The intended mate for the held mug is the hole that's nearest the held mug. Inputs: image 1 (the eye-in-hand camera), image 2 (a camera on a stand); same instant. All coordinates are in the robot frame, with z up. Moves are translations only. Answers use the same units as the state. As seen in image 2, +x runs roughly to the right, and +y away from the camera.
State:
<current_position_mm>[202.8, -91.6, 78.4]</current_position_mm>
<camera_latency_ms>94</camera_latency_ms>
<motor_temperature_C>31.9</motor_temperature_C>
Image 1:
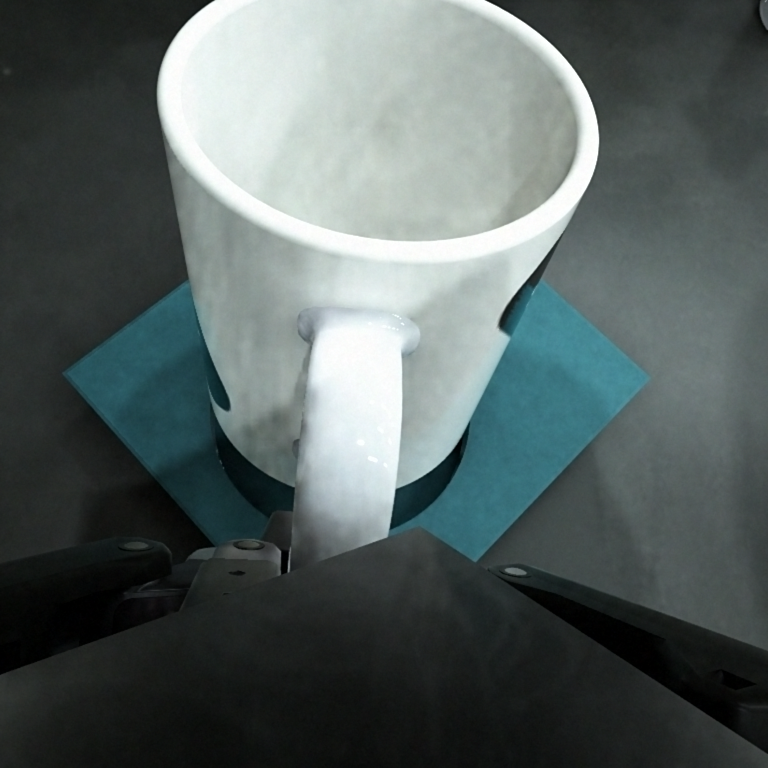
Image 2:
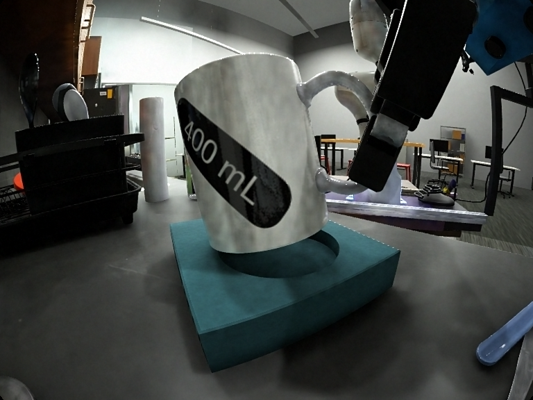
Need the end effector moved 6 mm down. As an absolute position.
[202.8, -91.6, 72.4]
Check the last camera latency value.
94 ms
